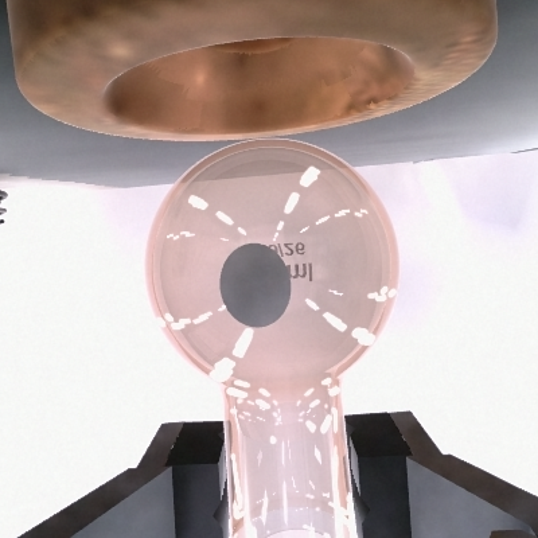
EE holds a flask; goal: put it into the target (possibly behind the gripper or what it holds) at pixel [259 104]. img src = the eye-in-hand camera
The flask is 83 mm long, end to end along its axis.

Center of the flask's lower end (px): x=261, y=145
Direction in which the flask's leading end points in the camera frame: [-0.08, -0.99, 0.13]
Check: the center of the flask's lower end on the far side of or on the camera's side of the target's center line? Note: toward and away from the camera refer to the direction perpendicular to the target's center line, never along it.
Far side
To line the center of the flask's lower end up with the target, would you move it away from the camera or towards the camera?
Towards
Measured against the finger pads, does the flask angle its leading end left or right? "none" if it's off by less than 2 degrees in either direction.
none
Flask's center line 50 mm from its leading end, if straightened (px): x=282, y=369
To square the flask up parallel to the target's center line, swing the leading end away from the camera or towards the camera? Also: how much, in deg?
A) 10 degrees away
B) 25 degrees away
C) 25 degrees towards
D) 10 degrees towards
D
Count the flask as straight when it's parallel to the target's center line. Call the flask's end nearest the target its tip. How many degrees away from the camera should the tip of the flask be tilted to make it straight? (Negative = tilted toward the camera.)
-10°
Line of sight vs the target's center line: 76 degrees
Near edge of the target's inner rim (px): x=254, y=42
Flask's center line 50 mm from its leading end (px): x=281, y=386
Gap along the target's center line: 6.7 mm
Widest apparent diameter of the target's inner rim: 313 px
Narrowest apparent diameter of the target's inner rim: 89 px
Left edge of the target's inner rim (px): x=115, y=118
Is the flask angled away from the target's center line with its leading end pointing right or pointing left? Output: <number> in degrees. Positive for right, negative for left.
1
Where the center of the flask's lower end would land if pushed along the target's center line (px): x=258, y=113
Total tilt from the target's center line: 10 degrees
